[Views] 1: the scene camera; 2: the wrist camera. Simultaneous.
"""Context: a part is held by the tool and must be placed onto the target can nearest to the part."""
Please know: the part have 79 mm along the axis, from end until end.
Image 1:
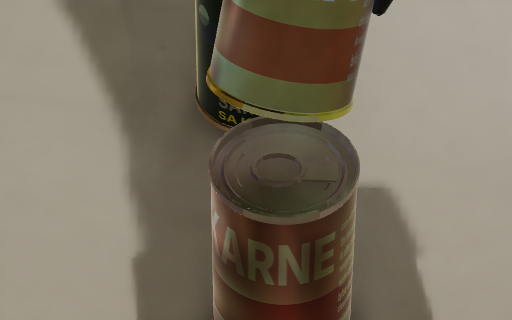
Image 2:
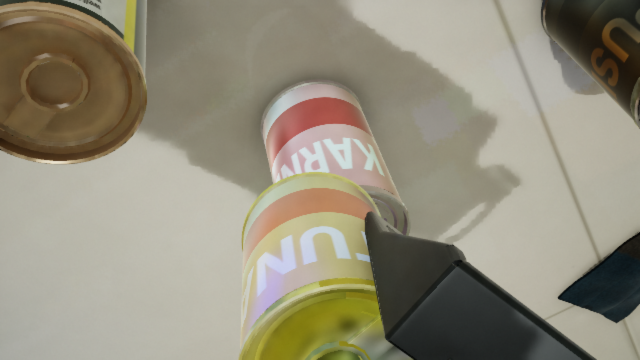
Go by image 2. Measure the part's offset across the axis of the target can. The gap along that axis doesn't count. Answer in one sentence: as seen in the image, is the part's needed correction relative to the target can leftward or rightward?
Its needed correction is rightward.

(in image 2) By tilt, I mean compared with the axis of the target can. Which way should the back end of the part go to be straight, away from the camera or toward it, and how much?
Away from the camera, 21 degrees.

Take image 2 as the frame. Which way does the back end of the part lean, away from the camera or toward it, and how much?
Toward the camera, 21 degrees.

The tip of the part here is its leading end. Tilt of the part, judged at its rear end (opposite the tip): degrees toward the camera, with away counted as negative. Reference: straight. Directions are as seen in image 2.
21°

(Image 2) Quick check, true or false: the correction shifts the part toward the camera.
False

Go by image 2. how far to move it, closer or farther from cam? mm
farther, 20.8 mm

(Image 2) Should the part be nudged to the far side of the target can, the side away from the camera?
Yes
